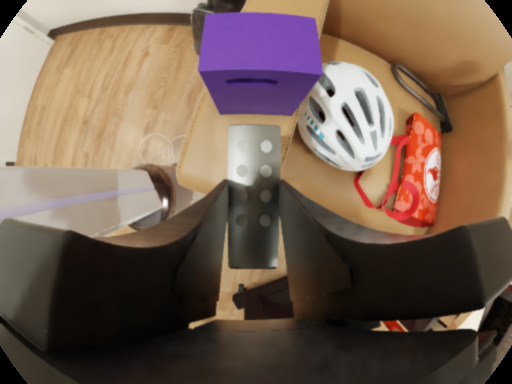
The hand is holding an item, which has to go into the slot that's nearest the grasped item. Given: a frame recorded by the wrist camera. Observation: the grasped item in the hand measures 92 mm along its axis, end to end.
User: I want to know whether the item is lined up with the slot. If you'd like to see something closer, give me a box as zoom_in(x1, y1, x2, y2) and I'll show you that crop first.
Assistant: zoom_in(120, 70, 390, 340)
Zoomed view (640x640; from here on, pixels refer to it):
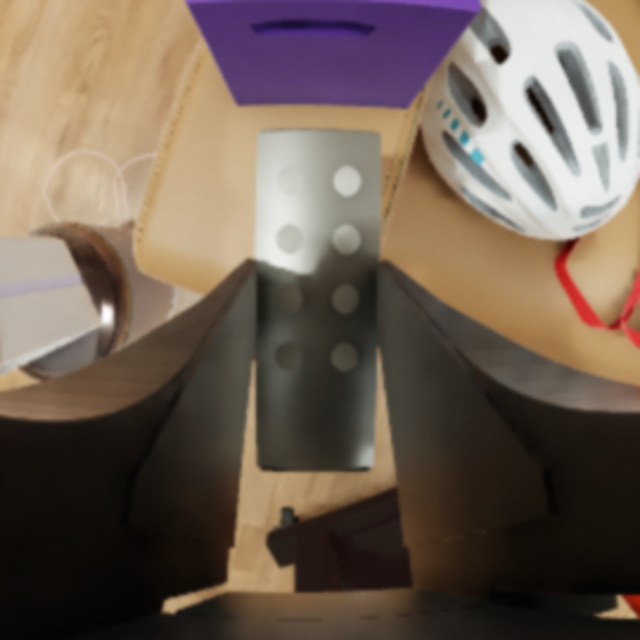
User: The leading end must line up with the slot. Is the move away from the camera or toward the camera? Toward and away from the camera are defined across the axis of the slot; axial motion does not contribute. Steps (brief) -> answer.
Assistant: Leading end at [319, 131], slot at [312, 27]
Gap along the axis ≈ 28.4 mm
Pushed straight in, it lands at [320, 35]
Its miss has a component of 7.3 px away from the camera
Scale that way ≈ 1.53 px/mm
Offset = 7.3 / 1.53 = 4.8 mm
Answer: toward
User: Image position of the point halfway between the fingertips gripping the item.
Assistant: [312, 269]
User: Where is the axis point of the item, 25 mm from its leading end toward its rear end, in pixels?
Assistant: [317, 225]
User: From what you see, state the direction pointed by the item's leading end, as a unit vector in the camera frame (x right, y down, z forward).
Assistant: [0.01, -1.00, -0.07]
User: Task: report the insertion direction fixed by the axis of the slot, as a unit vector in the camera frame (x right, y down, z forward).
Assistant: [0.01, -1.00, -0.08]
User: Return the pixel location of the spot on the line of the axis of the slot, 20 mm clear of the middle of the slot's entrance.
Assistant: [311, 96]
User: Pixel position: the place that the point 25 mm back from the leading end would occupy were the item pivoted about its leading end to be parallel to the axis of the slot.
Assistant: [318, 225]
